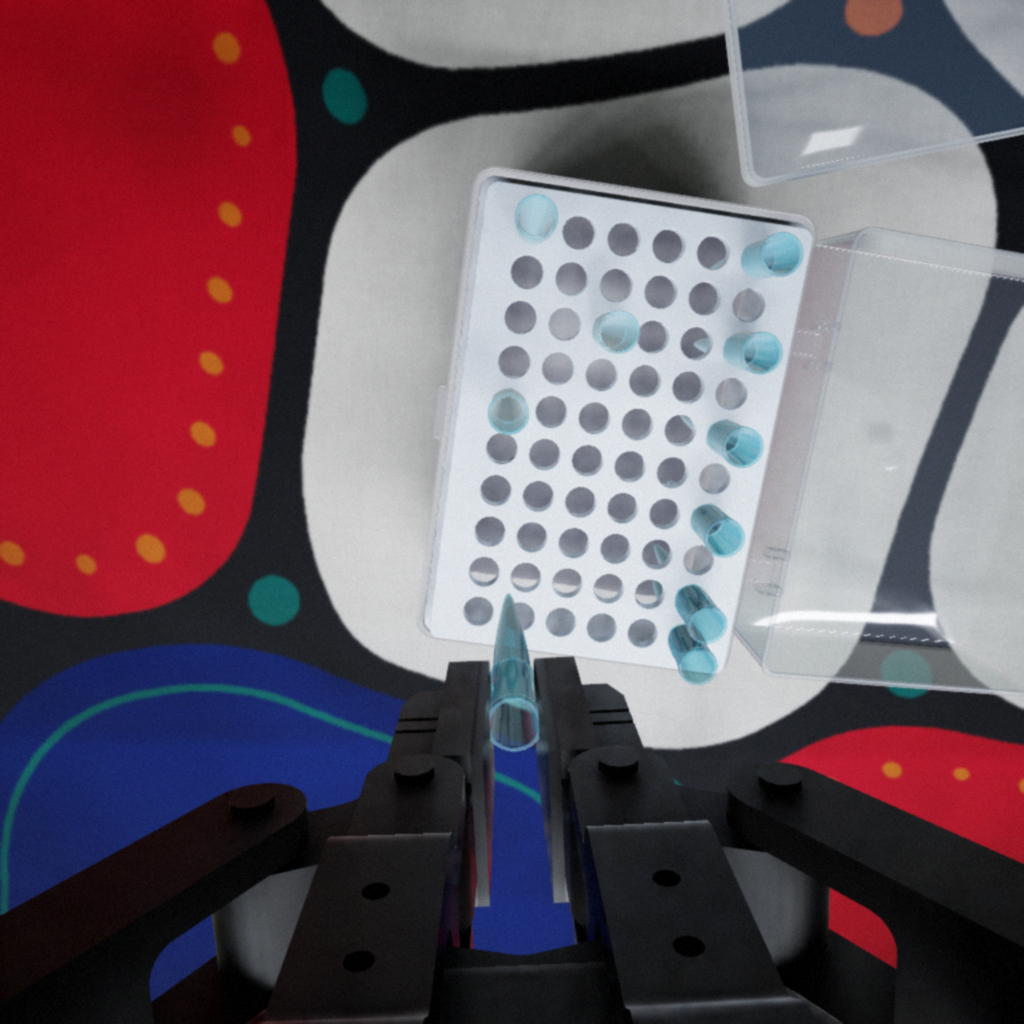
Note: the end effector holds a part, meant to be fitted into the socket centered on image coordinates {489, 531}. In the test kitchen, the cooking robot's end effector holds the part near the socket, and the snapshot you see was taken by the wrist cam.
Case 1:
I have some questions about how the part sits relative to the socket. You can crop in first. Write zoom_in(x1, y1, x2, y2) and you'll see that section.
zoom_in(390, 460, 570, 640)
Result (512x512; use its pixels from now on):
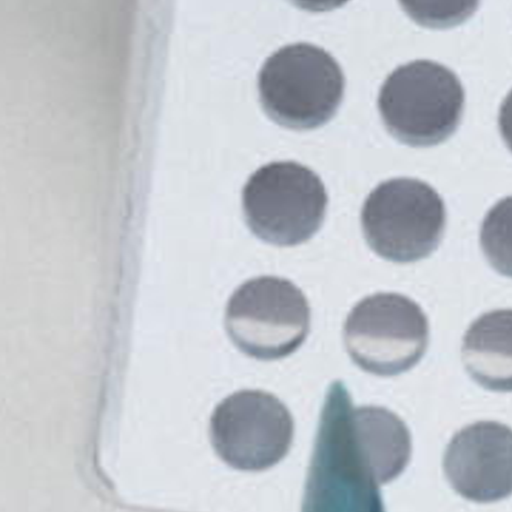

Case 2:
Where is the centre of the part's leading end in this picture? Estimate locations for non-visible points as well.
(337, 387)

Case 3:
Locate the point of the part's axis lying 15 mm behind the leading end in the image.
(339, 443)

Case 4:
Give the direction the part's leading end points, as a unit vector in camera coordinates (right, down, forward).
[-0.02, -0.19, 0.98]

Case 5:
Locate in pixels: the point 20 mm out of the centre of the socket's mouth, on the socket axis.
(281, 263)

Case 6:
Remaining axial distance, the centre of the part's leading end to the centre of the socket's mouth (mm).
Hard to tell from nearly end-on: probably 0 to 22 mm. A side view would settle it.

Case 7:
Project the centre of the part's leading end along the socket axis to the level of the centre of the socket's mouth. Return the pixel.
(335, 328)

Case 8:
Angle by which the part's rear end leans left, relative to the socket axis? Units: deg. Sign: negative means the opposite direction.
0

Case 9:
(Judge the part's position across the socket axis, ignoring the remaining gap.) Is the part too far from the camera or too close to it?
Too far from the camera, by 11.4 mm.

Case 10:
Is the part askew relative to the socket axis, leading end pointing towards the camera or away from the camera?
Away
